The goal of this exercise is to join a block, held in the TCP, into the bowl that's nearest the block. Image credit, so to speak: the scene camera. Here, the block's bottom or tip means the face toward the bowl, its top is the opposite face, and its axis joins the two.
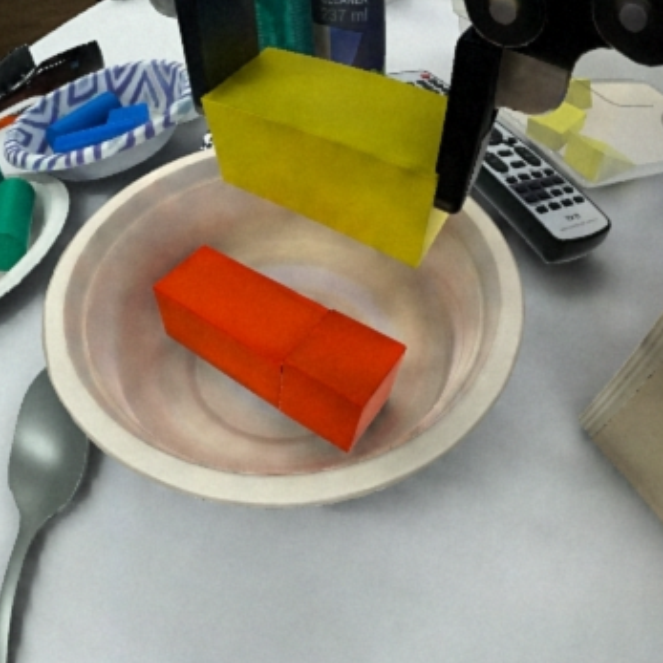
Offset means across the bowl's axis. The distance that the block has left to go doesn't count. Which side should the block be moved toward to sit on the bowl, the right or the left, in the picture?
left

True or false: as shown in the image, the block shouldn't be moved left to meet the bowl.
False

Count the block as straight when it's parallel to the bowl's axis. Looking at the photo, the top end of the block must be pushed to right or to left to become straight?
right

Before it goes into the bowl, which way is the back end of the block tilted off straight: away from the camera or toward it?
The back end is tilted 9° toward the camera.

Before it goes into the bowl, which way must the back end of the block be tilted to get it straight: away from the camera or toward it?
The back end must be tilted 9° away from the camera.
